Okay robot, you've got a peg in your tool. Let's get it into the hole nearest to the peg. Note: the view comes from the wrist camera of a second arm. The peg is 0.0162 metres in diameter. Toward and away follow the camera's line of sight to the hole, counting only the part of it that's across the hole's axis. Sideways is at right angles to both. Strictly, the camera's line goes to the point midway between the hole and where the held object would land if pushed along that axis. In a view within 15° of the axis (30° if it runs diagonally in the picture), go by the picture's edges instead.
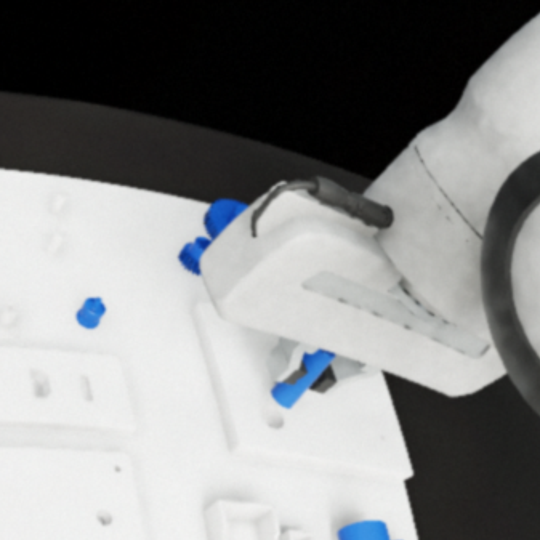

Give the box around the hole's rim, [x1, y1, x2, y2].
[261, 404, 283, 428]
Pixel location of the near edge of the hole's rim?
x=266, y=422
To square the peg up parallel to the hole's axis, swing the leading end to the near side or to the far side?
Far side
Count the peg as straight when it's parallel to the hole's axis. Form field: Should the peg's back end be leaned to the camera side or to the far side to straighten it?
The back end should be leaned 11° to the camera side.
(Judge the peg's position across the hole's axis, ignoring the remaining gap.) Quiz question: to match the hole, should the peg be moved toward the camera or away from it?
Toward it
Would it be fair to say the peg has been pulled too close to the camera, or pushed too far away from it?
pushed
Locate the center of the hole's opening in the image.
x=272, y=416
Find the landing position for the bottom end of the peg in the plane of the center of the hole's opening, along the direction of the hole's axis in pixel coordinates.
x=272, y=406
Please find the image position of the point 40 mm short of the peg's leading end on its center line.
x=316, y=356
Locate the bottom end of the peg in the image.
x=281, y=398
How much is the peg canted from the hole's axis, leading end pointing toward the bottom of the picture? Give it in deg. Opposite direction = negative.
7
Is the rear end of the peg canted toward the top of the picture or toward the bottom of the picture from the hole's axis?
Up
